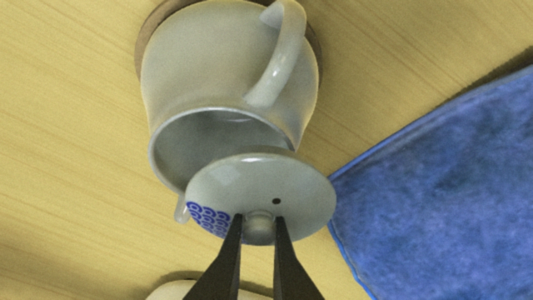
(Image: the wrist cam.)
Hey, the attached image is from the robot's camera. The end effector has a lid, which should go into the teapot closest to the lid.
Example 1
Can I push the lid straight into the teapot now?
Not yet. Move the lid 17 mm to the left and 11 mm nearer to the camera. Then slide it straight in.
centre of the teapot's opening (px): (222, 162)
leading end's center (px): (261, 183)
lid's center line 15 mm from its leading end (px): (260, 211)
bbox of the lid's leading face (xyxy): [202, 142, 320, 217]
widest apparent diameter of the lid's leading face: 118 px
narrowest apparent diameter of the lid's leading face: 75 px
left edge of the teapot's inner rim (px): (152, 157)
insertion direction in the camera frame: [0.02, -0.73, 0.68]
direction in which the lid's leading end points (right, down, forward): [0.02, -0.74, 0.68]
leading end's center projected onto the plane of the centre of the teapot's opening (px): (261, 182)
